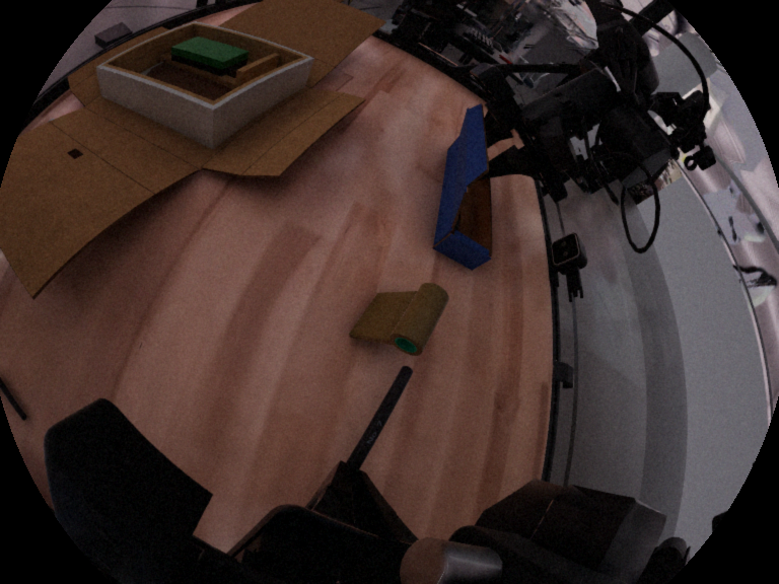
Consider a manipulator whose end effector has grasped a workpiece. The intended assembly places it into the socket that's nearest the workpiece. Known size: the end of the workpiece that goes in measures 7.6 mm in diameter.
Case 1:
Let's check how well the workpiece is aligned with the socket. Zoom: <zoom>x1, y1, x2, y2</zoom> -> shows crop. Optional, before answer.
<zoom>370, 330, 490, 450</zoom>
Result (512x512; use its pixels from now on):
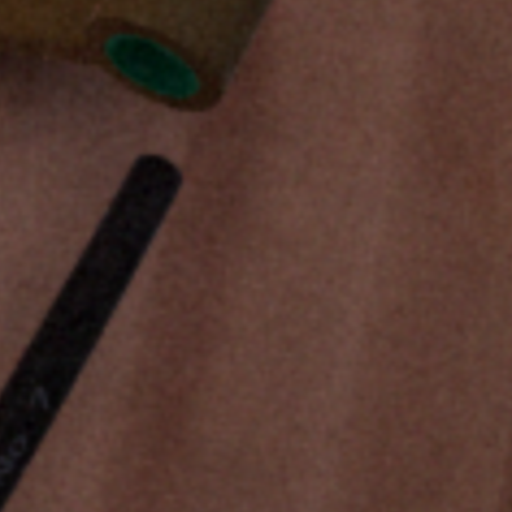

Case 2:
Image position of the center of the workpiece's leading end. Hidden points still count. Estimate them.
(165, 159)

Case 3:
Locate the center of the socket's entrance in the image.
(151, 66)

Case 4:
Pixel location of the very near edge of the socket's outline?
(160, 48)

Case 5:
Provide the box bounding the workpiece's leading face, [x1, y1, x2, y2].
[142, 146, 188, 173]

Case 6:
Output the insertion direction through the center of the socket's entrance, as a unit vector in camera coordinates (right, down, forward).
[0.47, -0.69, 0.54]

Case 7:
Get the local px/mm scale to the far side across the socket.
3.3

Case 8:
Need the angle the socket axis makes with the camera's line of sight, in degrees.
65

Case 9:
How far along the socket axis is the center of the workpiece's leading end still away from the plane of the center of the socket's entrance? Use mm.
8 mm

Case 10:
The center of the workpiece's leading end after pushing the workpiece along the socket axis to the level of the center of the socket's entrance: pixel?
(192, 110)

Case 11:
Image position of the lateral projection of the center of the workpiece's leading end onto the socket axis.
(122, 116)

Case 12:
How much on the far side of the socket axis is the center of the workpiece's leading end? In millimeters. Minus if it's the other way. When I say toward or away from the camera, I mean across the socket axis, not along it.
6

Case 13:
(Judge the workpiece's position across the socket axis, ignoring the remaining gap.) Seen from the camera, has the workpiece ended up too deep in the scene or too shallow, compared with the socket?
Too deep

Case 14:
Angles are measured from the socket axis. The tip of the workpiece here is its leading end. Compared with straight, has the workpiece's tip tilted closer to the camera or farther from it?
Closer to the camera.

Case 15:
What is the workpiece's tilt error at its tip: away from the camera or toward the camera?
The tip is off by 4° toward the camera.
